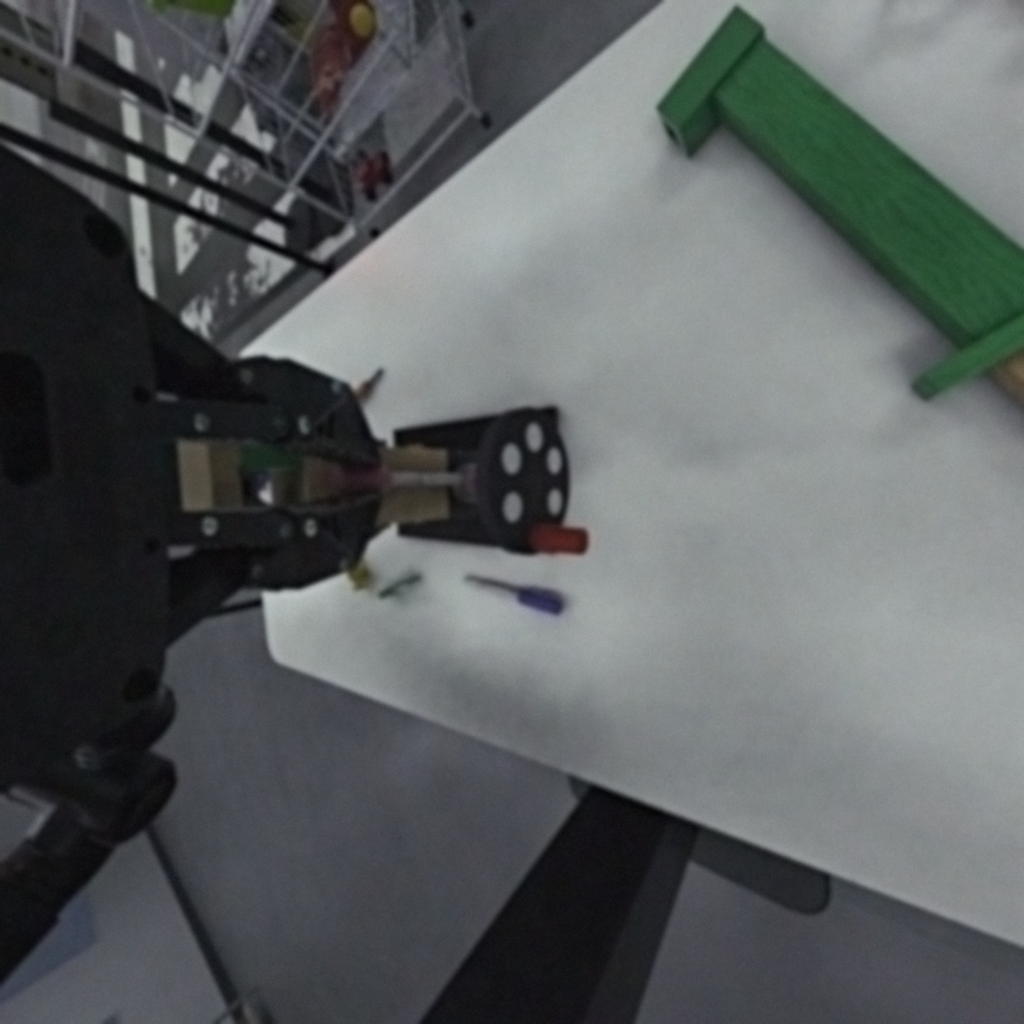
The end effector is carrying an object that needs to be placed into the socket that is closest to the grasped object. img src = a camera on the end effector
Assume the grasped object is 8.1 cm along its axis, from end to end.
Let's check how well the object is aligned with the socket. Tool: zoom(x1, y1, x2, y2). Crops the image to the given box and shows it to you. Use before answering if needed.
zoom(400, 420, 500, 520)
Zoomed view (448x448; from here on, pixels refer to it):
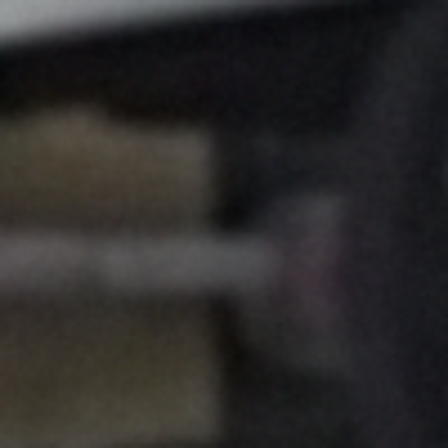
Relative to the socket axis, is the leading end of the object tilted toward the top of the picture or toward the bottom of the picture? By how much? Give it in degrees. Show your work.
Leading end at (281, 263)
30 mm back along its center line: (109, 263)
If it were straight, that would be at (112, 266)
The difference has a component of 2.4 px toward the top of the picture
At about 8.02 px/mm, that's 2.4 / 8.02 = 0.3 mm
Its rear end leans asin(0.3 / 30) = 1° that way, so its leading end points toward the bottom of the picture
So: 1° down
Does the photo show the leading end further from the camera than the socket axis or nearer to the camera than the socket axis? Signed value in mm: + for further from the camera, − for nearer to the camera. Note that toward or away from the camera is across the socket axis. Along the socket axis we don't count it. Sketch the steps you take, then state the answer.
Leading end at (281, 263), socket at (338, 284)
Gap along the axis ≈ 9.4 mm
Pushed straight in, it lands at (327, 263)
Its miss has a component of 10.2 px further from the camera
Scale that way ≈ 5.2 px/mm
Offset = 10.2 / 5.2 = 2.0 mm
So: 2.0
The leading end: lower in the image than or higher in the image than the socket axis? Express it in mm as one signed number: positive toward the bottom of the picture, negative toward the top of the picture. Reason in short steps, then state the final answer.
Leading end at (281, 263), socket at (338, 284)
Gap along the axis ≈ 9.4 mm
Pushed straight in, it lands at (327, 263)
Its miss has a component of 21.1 px toward the top of the picture
Scale that way ≈ 7.04 px/mm
Offset = 21.1 / 7.04 = 3.0 mm
So: -3.0
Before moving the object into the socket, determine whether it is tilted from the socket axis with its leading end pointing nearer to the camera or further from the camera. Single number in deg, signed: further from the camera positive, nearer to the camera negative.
-1
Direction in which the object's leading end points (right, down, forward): [0.62, -0.07, 0.78]
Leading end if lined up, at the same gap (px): (292, 285)
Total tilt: 1°
